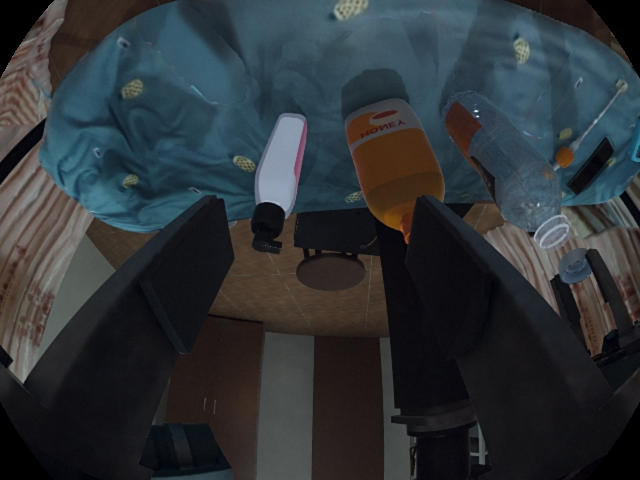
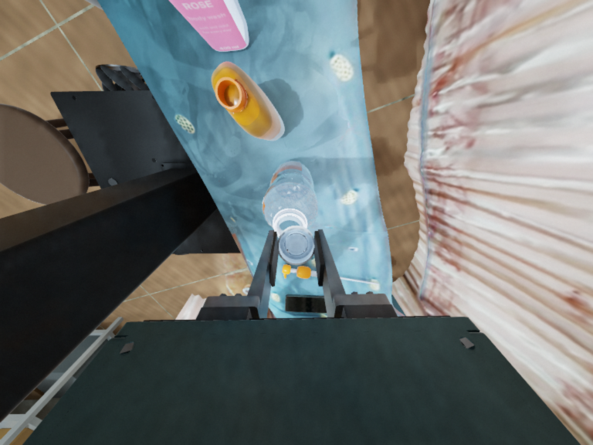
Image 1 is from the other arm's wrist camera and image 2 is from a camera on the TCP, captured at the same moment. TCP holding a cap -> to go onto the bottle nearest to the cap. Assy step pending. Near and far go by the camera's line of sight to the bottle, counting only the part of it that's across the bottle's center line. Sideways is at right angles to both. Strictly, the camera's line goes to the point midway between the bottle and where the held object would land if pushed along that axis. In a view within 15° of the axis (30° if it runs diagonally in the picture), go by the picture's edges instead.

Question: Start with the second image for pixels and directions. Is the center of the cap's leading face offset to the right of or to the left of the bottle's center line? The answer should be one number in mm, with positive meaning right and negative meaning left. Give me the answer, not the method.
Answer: +7.0

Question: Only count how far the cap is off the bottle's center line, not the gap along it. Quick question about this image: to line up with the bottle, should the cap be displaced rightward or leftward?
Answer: It should be displaced leftward.

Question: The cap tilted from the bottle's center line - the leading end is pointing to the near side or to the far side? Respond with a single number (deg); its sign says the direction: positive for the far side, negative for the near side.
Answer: +18

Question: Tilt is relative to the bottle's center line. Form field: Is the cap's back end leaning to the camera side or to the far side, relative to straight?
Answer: The back end leans 18° to the camera side.
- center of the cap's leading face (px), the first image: [574, 260]
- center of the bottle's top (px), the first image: [557, 242]
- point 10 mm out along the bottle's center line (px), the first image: [562, 252]
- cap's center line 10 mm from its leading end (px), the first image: [577, 270]
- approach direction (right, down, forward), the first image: [0.01, -0.80, 0.60]
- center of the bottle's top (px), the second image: [289, 231]
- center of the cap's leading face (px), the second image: [296, 242]
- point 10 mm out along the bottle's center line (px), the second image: [289, 235]
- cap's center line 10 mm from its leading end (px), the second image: [296, 246]
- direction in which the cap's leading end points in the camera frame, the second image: [0.00, -0.17, 0.99]
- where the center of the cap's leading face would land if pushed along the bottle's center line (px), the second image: [296, 230]
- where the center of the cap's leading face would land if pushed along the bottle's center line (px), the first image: [562, 238]

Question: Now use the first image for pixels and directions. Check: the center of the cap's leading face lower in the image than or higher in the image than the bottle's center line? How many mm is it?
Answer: higher, 6.6 mm

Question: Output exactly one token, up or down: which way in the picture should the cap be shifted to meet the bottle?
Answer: down
